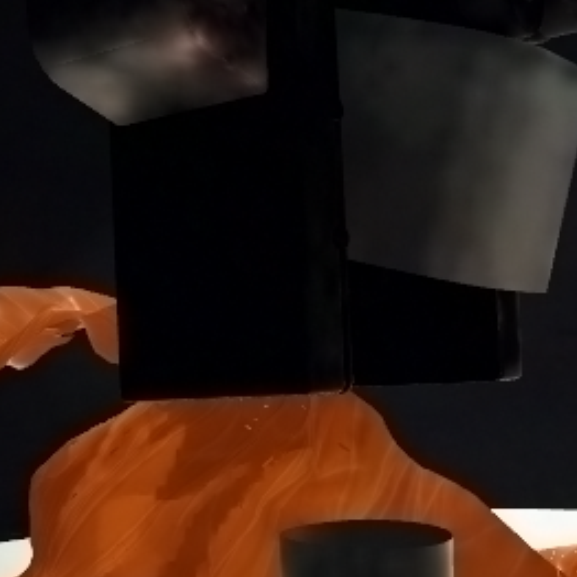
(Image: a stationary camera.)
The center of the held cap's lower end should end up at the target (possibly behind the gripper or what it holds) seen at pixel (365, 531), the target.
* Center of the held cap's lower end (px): (325, 247)
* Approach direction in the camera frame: [0.00, 1.00, 0.00]
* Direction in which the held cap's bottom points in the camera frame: [-0.18, 0.97, 0.16]
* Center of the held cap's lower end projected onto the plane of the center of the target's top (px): (324, 532)
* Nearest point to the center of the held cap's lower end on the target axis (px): (366, 248)
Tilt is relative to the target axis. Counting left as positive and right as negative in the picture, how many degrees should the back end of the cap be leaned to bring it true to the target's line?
11°
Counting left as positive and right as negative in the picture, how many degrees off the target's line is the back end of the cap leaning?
-11°
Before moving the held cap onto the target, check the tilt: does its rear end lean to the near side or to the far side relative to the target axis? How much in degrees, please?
Near side, 8 degrees
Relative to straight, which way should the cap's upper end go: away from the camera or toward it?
Its upper end should go away from the camera.
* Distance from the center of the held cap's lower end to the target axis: 0.44 cm
